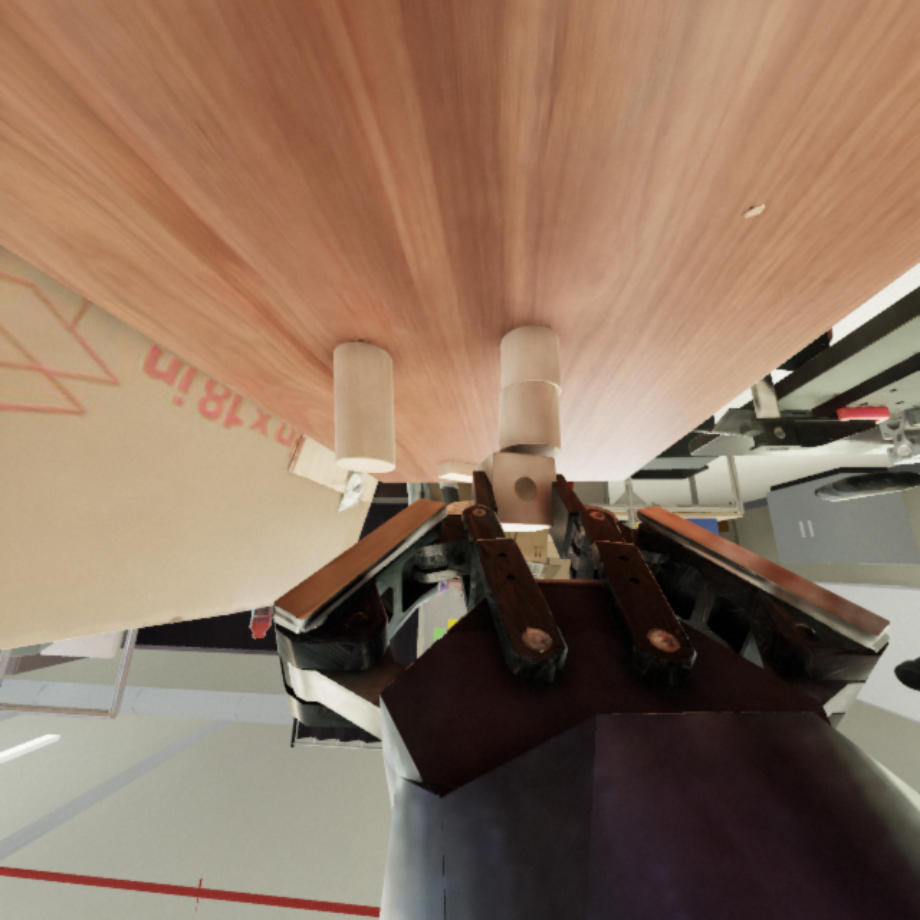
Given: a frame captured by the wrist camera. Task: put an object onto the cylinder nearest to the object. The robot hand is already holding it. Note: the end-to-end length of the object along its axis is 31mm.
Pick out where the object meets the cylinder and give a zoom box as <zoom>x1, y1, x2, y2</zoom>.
<zoom>440, 400, 590, 550</zoom>
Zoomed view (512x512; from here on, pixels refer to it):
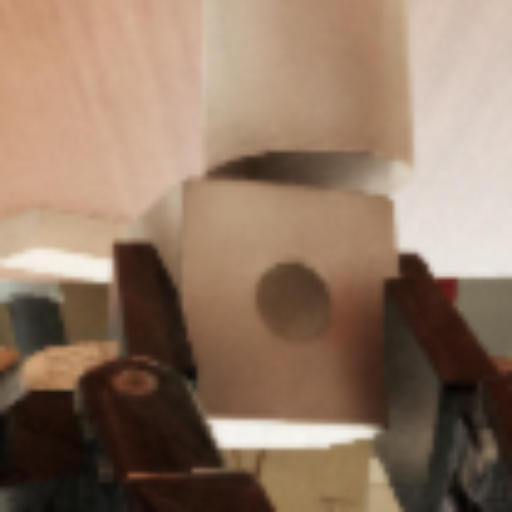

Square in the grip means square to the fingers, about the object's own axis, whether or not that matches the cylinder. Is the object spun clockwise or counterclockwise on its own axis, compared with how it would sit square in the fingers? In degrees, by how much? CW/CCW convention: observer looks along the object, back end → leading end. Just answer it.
Clockwise, 11 degrees

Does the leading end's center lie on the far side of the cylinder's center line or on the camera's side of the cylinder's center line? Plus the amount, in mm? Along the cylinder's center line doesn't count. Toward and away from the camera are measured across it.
Hard to tell from this view: probably between 5.0 mm to the camera's side and 6.0 mm to the far side. I'd look again from closer, or from another side.

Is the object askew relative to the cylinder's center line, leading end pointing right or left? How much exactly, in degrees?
0 degrees

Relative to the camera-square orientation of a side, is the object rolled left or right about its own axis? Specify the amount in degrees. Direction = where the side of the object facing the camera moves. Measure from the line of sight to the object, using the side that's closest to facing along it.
Right, 21 degrees

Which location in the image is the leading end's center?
(249, 213)

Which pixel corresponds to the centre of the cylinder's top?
(307, 182)

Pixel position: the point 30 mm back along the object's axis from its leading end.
(252, 433)

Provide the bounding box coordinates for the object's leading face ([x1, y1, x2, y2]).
[118, 172, 397, 246]

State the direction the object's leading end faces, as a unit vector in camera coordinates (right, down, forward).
[0.03, -0.96, 0.28]

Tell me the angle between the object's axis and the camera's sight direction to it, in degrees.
74 degrees

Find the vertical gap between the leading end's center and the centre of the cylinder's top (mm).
4.1 mm

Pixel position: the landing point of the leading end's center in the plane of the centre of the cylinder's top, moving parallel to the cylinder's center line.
(249, 184)

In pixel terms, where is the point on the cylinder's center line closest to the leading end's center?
(308, 210)
